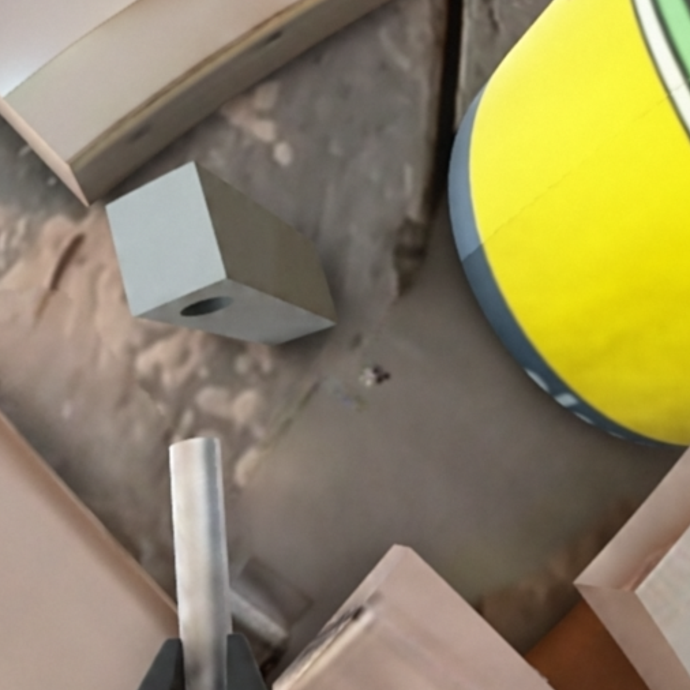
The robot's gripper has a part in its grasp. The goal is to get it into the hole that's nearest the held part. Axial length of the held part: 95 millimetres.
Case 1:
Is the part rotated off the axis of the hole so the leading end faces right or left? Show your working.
Leading end at [194, 441]
50 mm back along its center line: [211, 682]
If it were straight, that would be at [254, 667]
The difference has a component of 41.8 px left
At about 4.79 px/mm, that's 41.8 / 4.79 = 8.7 mm
Its back end leans asin(8.7 / 50) = 10° that way, so its leading end points right
Answer: Right
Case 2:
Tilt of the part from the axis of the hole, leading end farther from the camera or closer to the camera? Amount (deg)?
12° farther
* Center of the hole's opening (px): [207, 306]
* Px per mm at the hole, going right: 4.7
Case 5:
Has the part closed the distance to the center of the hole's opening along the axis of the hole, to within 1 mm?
No
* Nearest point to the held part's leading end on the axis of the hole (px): [239, 429]
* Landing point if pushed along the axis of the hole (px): [163, 319]
